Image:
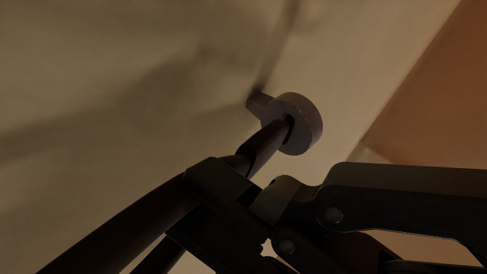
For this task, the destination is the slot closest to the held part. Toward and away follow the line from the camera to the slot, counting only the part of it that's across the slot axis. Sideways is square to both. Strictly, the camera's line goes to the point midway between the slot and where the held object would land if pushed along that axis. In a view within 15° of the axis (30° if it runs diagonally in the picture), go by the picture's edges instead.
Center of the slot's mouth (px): (284, 129)
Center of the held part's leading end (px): (277, 134)
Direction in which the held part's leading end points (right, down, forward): [0.40, -0.30, 0.87]
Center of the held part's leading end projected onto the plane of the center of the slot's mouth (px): (283, 130)
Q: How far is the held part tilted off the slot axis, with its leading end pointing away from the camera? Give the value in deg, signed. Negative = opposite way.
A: 23
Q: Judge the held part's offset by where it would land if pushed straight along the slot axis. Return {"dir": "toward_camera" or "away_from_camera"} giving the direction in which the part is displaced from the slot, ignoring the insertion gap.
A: {"dir": "away_from_camera"}
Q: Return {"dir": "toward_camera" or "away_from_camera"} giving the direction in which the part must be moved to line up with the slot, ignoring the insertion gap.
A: {"dir": "toward_camera"}
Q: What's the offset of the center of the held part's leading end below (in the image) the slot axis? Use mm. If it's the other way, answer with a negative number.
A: 0
